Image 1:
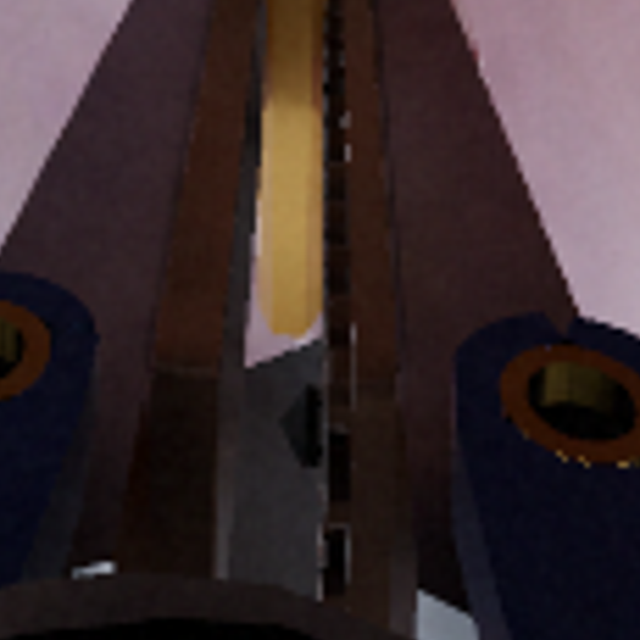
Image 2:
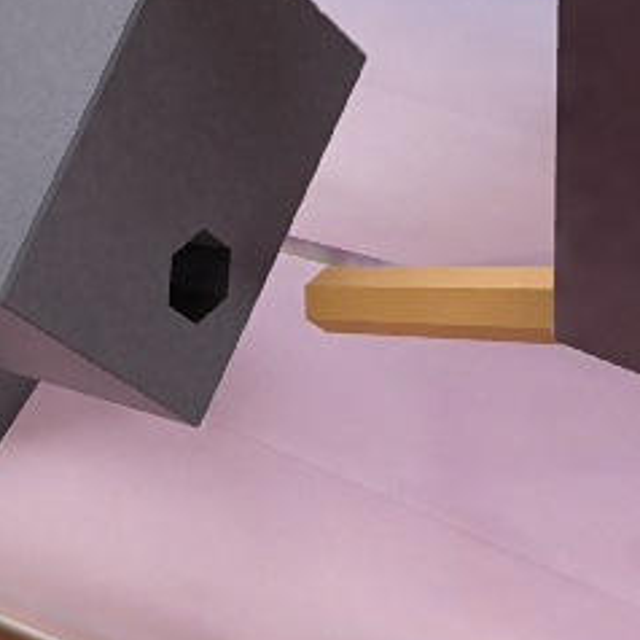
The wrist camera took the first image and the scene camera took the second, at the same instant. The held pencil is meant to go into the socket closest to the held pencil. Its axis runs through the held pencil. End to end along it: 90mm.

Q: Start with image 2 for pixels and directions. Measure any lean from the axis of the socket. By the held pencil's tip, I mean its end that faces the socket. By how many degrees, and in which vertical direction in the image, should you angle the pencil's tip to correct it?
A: 6° up
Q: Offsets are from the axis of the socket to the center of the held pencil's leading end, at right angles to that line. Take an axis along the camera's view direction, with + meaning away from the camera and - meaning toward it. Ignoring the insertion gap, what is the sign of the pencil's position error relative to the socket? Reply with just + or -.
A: +
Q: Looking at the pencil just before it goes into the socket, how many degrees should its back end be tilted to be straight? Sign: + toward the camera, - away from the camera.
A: -6°
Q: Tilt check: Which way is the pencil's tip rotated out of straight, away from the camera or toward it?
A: The tip is rotated 6° away from the camera.
